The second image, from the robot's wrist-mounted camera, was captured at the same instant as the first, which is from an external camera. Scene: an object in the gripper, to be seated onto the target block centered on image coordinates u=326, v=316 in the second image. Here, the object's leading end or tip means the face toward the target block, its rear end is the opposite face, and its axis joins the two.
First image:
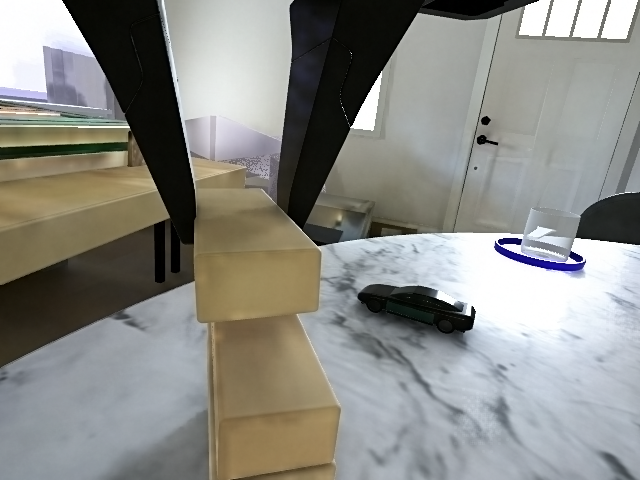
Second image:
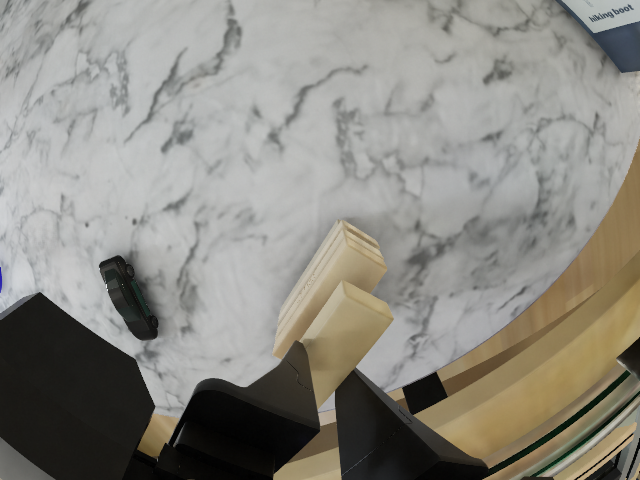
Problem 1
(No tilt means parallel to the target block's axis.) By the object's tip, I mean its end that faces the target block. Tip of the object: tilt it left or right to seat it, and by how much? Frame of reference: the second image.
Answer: Right by 1.8°
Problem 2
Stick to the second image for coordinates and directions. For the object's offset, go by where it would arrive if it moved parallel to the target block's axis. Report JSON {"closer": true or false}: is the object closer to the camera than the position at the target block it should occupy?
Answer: {"closer": false}
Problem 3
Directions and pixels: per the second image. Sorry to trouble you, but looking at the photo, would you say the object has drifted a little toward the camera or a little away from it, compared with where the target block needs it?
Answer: away
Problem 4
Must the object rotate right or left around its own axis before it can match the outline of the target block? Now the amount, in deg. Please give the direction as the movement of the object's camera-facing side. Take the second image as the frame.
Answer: Right, 0.9 deg
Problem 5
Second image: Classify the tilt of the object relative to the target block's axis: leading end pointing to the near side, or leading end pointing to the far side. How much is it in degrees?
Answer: Near side, 2.5 deg
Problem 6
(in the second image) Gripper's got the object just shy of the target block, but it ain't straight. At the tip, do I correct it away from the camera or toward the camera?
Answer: Away
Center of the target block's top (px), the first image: (258, 318)
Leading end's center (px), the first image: (241, 257)
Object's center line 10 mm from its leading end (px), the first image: (240, 223)
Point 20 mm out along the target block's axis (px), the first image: (262, 249)
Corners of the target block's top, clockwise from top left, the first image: (210, 268), (277, 267), (345, 407), (217, 424)
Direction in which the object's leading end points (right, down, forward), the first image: [-0.05, 0.96, 0.28]
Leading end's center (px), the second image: (320, 352)
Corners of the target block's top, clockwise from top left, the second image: (347, 243), (389, 268), (309, 374), (270, 355)
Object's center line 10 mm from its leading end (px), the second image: (321, 365)
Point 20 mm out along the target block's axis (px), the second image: (327, 338)
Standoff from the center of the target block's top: 13 mm
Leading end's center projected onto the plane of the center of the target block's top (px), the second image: (320, 337)
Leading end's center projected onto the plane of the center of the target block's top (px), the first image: (239, 299)
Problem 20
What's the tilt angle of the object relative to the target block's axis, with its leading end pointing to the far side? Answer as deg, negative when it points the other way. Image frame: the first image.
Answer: -0.8
